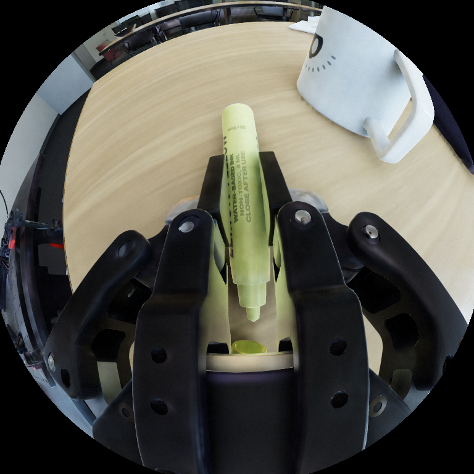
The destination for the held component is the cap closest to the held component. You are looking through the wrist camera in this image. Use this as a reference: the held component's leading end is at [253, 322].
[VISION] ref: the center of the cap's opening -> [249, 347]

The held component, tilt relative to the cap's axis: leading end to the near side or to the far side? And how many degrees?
far side, 4.4°
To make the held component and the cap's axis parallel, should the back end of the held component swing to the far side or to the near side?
far side
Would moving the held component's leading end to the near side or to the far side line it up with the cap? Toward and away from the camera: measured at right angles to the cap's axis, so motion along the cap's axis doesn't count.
near side
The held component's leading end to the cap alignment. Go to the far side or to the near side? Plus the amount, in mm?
near side, 3.2 mm
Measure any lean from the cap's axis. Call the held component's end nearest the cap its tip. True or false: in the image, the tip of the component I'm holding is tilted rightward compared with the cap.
True
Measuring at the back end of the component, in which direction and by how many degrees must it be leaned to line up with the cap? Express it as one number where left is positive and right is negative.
-11.5°
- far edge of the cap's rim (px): [250, 341]
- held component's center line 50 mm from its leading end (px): [246, 211]
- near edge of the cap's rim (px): [248, 353]
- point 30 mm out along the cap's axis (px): [260, 283]
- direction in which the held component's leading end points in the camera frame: [0.07, 0.99, -0.11]
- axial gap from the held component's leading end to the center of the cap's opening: 11.7 mm
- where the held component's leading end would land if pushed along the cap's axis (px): [249, 344]
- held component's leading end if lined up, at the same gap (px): [253, 324]
